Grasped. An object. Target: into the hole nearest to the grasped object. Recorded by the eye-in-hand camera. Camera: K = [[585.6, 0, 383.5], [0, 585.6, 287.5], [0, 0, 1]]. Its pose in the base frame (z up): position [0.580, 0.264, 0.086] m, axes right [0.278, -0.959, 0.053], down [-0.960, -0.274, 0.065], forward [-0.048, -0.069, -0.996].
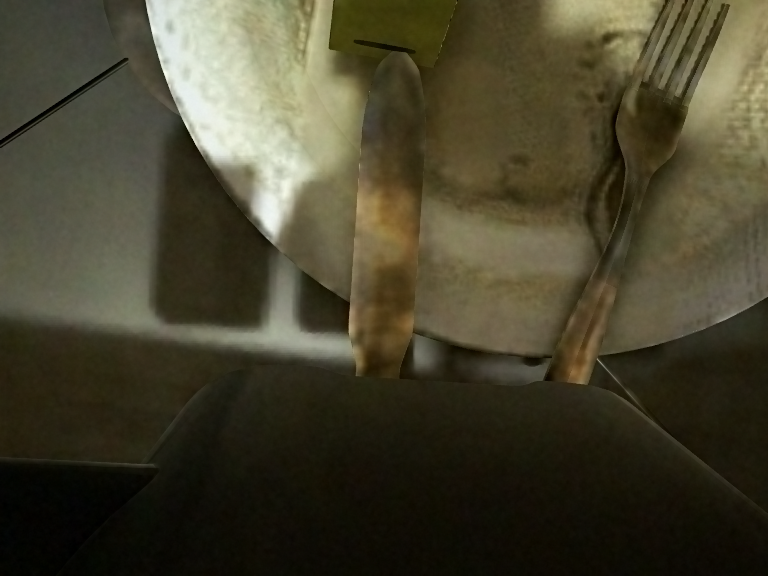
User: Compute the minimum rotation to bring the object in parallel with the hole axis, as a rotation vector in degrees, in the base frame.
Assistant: [-4, 21, -1]
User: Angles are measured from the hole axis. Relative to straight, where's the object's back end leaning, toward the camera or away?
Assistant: It's leaning away from the camera.
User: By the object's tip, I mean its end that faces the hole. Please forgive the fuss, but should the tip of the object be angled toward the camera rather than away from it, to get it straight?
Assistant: No
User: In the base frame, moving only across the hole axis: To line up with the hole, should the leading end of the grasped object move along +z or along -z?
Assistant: -z
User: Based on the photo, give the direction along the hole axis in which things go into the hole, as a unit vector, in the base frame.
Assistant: [0.89, 0.16, -0.42]
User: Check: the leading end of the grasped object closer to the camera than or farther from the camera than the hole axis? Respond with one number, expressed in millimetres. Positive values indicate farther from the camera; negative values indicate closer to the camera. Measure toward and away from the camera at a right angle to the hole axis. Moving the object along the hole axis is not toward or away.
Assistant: -10
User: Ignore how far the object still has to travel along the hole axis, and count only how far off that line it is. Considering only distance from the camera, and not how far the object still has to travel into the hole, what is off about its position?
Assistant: It is too close to the camera
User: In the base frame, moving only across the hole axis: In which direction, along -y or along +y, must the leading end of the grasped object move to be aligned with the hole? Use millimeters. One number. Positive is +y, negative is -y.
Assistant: +3
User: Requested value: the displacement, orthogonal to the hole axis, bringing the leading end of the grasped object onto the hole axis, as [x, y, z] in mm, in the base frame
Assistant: [-4.9, 3.2, -9.1]
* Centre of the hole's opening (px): (384, 46)
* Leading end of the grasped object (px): (399, 52)
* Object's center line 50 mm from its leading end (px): (385, 232)
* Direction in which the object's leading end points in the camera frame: [0.08, -1.00, 0.01]
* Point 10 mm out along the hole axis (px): (382, 73)
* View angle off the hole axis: 46 degrees
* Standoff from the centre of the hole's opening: 11 mm
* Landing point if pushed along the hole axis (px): (402, 22)
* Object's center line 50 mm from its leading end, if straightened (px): (387, 211)
